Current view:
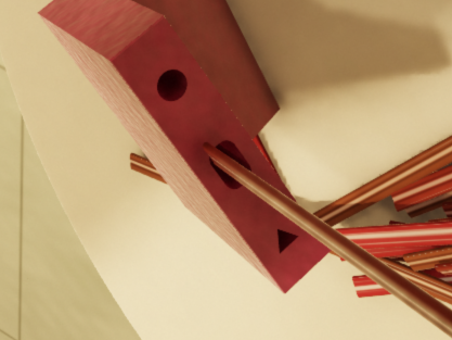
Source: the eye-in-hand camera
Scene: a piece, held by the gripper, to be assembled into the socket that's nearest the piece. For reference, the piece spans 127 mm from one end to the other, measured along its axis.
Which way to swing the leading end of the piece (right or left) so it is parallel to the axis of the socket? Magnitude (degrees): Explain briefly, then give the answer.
Leading end at (212, 154)
50 mm back along its center line: (313, 226)
If it were straight, that would be at (339, 244)
The difference has a component of 25.0 px left
At about 5.69 px/mm, that's 25.0 / 5.69 = 4.4 mm
Its tail end leans asin(4.4 / 50) = 5° that way, so its leading end points right
Final answer: 5 deg left
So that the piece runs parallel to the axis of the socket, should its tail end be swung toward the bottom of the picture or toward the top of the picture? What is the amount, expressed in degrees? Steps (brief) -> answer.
Leading end at (212, 154)
50 mm back along its center line: (313, 226)
If it were straight, that would be at (339, 244)
The difference has a component of 21.8 px toward the top of the picture
At about 6.17 px/mm, that's 21.8 / 6.17 = 3.5 mm
Its tail end leans asin(3.5 / 50) = 4° that way, so its leading end points toward the bottom of the picture
Final answer: 4 deg down
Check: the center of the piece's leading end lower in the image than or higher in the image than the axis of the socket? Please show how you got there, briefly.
Leading end at (212, 154), socket at (230, 164)
Gap along the axis ≈ 1.0 mm
Pushed straight in, it lands at (210, 152)
Its miss has a component of 14.5 px toward the top of the picture
Scale that way ≈ 4.82 px/mm
Offset = 14.5 / 4.82 = 3.0 mm
Final answer: higher
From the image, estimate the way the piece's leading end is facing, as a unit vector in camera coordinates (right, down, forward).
[-0.29, -0.04, 0.96]
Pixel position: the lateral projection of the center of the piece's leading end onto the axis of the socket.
(232, 166)
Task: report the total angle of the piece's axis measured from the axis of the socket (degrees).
6
